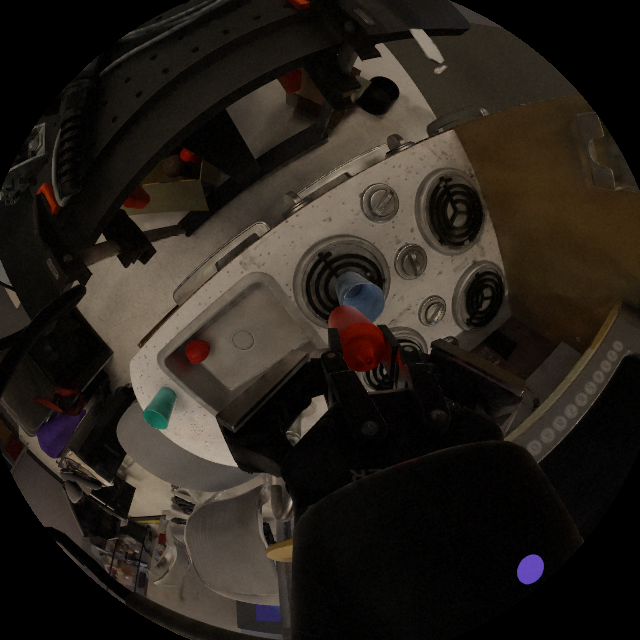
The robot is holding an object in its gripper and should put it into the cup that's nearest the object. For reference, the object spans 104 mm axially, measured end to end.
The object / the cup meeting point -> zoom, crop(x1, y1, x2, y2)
crop(270, 260, 440, 430)
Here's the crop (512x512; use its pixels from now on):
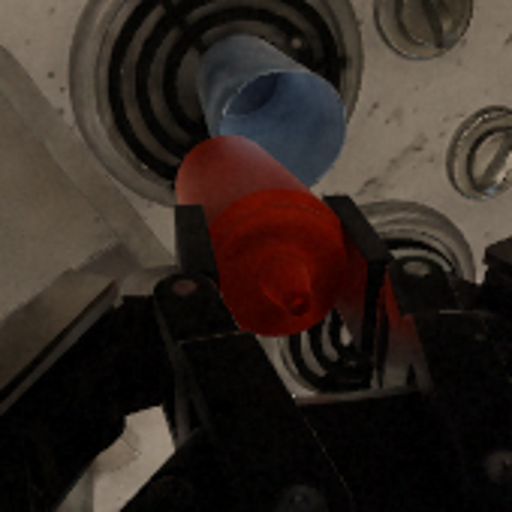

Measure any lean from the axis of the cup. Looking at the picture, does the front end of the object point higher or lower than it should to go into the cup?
lower

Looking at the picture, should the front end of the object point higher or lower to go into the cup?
higher

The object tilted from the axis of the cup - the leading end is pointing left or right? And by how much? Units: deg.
right, 6°

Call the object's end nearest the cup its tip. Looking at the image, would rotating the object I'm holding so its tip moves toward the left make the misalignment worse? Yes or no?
No

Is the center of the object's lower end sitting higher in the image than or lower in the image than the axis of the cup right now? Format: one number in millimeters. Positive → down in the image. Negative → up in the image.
+10.5

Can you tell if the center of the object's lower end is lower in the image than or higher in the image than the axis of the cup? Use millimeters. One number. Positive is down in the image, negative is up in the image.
+10.5
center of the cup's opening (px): (282, 135)
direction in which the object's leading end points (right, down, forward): [-0.03, -0.21, 0.98]
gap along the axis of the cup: 14.2 mm
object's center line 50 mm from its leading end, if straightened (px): (269, 264)
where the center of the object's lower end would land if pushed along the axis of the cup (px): (216, 166)
